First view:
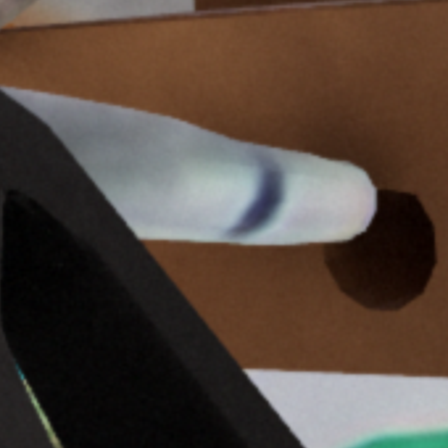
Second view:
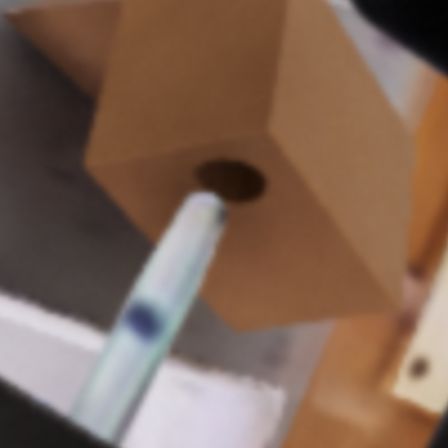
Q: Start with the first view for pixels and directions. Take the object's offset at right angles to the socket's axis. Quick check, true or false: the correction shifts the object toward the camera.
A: True

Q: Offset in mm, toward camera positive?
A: -0.9 mm

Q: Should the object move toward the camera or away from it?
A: toward

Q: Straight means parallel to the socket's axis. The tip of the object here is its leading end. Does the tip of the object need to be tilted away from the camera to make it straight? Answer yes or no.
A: no

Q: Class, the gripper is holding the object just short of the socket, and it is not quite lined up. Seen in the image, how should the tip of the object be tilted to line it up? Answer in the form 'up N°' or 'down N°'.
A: up 7°

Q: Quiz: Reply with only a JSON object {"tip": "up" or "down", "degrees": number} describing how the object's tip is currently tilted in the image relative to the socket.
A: {"tip": "down", "degrees": 7}

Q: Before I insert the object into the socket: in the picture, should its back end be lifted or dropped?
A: Dropped

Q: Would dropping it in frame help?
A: Yes

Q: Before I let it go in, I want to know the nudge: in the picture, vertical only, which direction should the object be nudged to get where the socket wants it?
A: Down
